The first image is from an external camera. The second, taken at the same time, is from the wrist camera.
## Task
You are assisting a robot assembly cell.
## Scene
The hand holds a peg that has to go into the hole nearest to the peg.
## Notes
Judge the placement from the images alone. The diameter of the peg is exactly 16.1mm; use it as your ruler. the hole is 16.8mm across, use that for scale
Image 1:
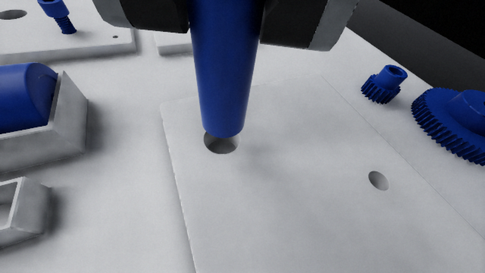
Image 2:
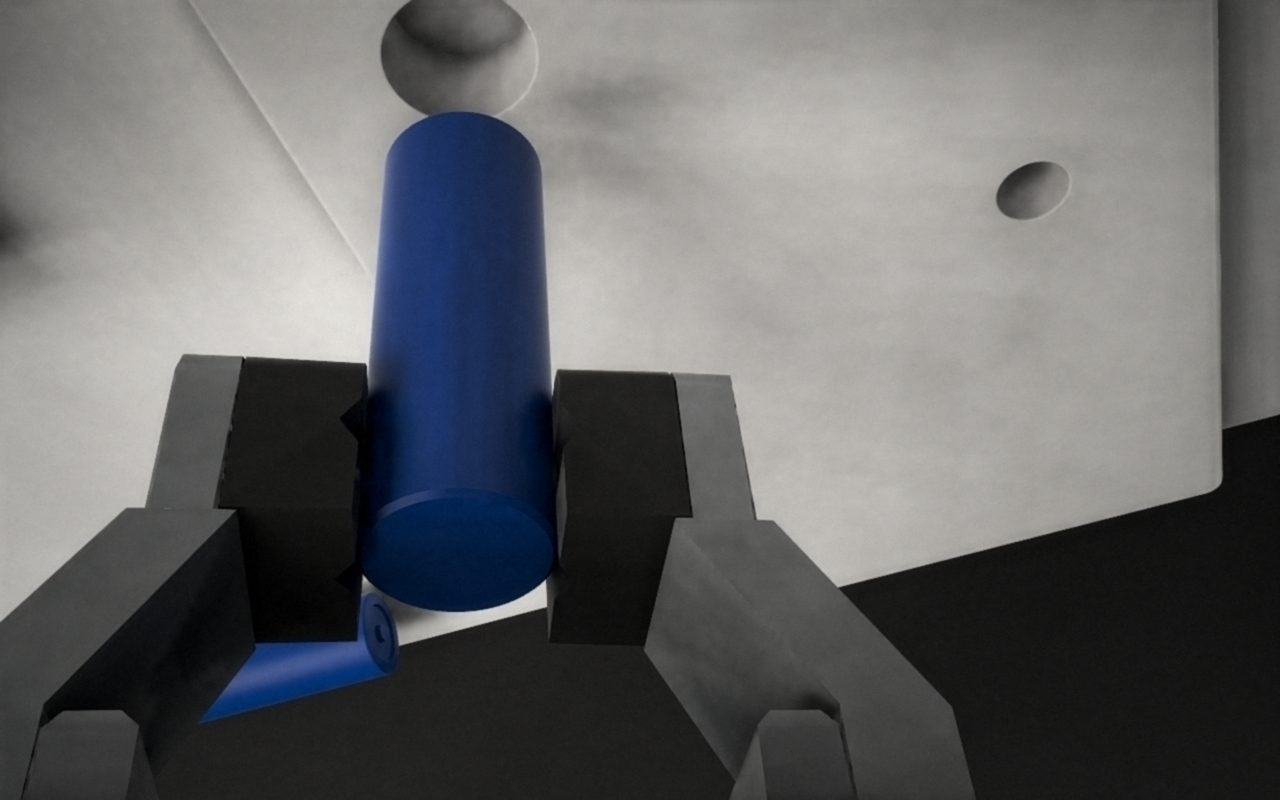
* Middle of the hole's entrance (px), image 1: [222, 138]
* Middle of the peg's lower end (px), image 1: [223, 121]
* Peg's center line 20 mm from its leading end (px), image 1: [224, 77]
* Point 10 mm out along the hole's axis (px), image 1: [222, 124]
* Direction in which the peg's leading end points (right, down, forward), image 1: [-0.10, 0.58, 0.81]
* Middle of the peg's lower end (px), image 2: [463, 173]
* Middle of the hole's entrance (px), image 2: [459, 58]
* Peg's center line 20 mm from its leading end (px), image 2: [461, 306]
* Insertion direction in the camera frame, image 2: [-0.09, -0.73, 0.68]
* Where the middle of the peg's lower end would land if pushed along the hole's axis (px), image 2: [463, 84]
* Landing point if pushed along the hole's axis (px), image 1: [222, 144]
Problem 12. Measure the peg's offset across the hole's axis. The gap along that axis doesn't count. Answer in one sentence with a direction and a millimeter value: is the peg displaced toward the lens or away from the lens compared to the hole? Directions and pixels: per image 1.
It is displaced 3 mm toward the lens.
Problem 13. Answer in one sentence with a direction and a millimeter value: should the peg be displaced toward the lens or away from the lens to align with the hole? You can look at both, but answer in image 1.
It should be displaced 3 mm away from the lens.
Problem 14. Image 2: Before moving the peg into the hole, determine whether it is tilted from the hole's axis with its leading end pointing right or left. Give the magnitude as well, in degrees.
0°
